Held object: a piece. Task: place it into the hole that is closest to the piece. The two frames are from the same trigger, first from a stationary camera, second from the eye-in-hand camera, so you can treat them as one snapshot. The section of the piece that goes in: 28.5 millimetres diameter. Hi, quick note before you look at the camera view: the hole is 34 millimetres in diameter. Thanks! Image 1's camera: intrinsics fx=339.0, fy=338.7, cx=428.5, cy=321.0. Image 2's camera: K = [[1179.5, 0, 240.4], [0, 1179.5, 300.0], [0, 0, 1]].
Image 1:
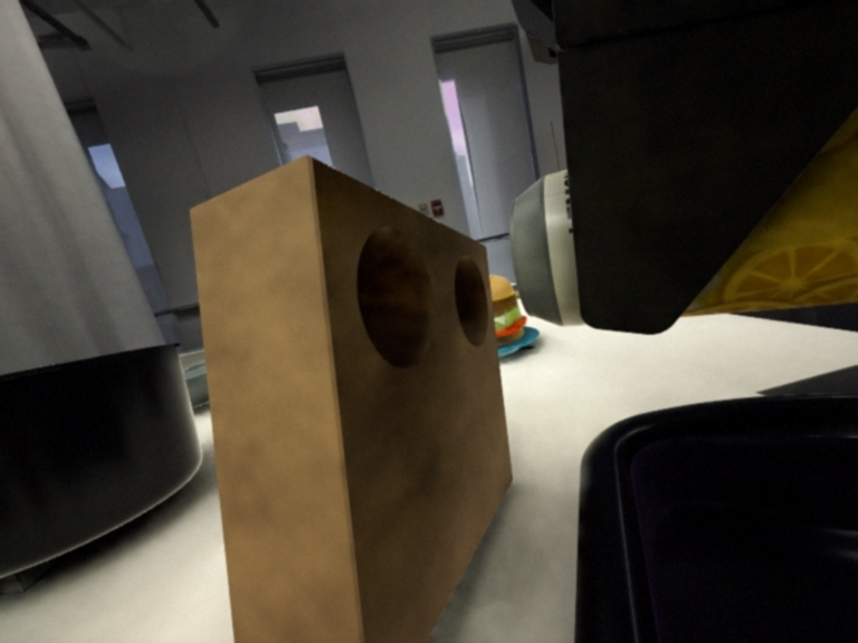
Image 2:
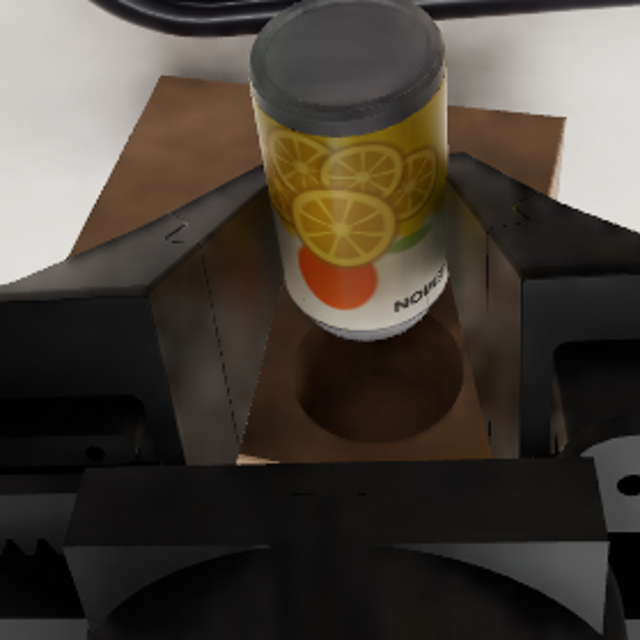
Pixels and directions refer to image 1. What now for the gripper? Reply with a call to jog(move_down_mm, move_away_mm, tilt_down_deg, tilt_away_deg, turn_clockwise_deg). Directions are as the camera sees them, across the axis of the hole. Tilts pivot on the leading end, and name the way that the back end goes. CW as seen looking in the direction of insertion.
jog(3.8, 0.3, 0, -1, 0)

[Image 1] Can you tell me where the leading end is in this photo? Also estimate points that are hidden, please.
[523, 259]

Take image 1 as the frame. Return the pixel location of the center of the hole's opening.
[402, 298]

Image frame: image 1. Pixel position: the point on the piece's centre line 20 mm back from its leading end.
[640, 237]

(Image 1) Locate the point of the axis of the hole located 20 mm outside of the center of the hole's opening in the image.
[481, 285]

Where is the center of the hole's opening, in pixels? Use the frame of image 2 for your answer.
[376, 369]

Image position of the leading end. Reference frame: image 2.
[368, 288]

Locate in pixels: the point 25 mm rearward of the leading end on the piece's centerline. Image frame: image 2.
[358, 188]

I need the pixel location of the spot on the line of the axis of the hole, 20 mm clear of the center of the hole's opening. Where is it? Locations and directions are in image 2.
[371, 305]

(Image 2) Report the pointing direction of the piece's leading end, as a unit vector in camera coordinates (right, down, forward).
[0.15, 0.63, 0.76]

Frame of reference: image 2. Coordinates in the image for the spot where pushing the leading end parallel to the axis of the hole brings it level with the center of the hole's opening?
[376, 385]

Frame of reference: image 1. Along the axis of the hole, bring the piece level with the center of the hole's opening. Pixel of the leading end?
[399, 282]
